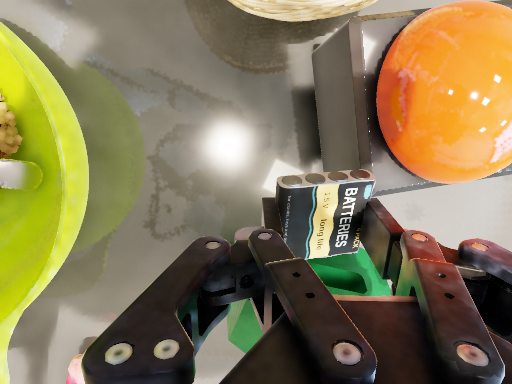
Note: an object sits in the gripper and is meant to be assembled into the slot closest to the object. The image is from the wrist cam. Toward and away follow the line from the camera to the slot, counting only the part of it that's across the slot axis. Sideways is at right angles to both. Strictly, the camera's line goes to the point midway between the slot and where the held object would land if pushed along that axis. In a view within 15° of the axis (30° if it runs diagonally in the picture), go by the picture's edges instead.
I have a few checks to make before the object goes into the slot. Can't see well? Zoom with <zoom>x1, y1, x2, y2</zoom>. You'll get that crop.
<zoom>220, 140, 420, 340</zoom>
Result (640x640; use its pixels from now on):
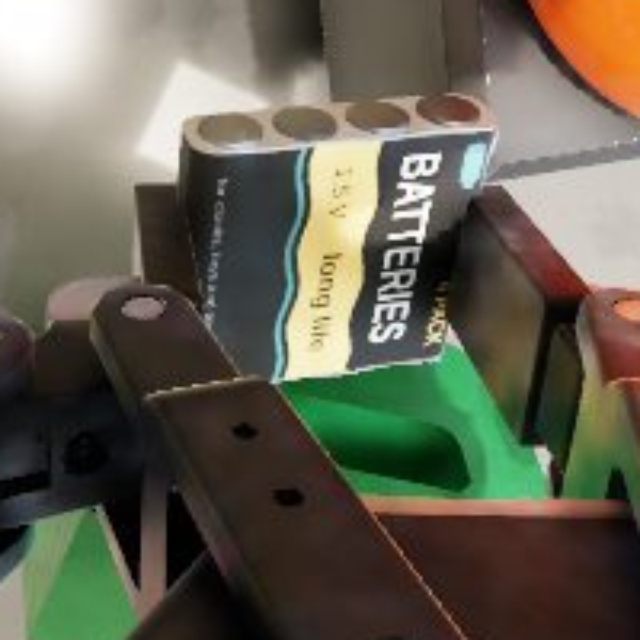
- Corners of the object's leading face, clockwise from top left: (159, 352), (419, 318), (452, 362), (179, 401)
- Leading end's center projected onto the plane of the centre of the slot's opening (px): (289, 387)
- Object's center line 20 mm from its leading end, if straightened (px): (357, 266)
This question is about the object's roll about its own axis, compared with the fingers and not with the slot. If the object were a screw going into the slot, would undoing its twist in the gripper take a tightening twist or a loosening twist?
It would take a tightening twist of 13 degrees.
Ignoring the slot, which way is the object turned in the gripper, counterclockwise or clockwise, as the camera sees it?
It's turned counterclockwise in the gripper.
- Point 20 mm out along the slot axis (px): (382, 345)
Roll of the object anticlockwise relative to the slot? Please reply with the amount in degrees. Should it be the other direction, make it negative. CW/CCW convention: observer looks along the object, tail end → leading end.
+13
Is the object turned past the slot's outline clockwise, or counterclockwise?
counterclockwise
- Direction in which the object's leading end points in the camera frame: [-0.03, 0.86, 0.51]
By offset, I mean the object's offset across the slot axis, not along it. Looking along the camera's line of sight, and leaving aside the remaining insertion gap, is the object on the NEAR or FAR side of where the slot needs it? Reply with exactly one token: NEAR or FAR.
FAR
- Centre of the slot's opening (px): (329, 431)
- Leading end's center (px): (306, 357)
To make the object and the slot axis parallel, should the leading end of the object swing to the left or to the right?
Left
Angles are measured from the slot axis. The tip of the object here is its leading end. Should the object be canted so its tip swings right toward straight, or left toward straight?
Left
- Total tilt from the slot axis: 16°
